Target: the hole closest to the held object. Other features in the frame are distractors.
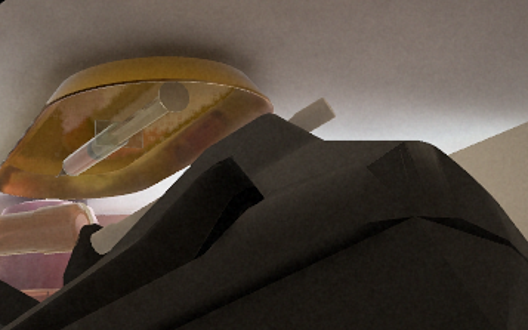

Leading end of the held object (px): [97, 244]
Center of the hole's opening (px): [81, 226]
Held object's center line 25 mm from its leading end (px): [203, 181]
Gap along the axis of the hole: 3.3 mm
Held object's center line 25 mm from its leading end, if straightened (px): [220, 224]
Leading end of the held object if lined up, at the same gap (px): [96, 223]
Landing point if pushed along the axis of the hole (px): [82, 247]
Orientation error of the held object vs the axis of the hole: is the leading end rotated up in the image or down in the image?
Down
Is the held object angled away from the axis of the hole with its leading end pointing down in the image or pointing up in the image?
Down
